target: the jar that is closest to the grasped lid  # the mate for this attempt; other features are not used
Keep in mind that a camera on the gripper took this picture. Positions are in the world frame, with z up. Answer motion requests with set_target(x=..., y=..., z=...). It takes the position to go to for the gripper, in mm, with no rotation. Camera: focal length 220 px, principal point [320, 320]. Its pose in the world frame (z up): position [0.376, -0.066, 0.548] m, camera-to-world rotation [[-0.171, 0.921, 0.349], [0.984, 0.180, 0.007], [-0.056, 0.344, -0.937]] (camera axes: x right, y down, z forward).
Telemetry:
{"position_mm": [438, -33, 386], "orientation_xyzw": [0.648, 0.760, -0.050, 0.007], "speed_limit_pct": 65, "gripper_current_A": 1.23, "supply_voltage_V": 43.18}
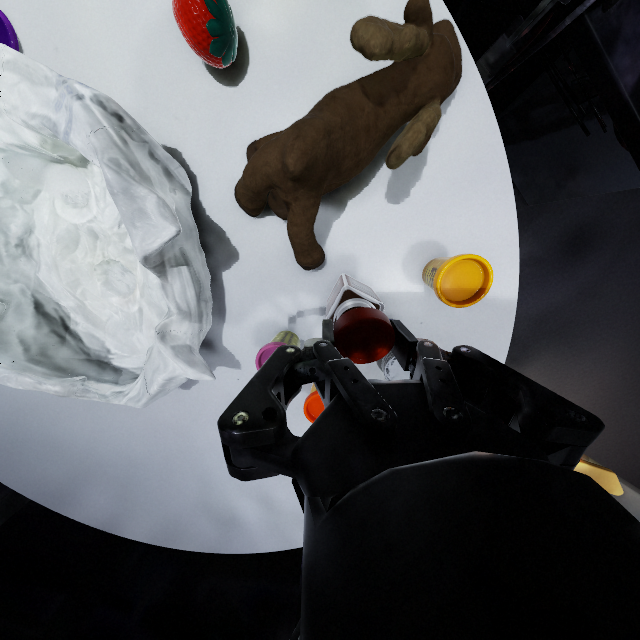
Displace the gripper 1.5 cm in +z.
set_target(x=438, y=-33, z=401)
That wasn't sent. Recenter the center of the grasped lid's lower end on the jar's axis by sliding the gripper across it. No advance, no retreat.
set_target(x=437, y=-35, z=386)
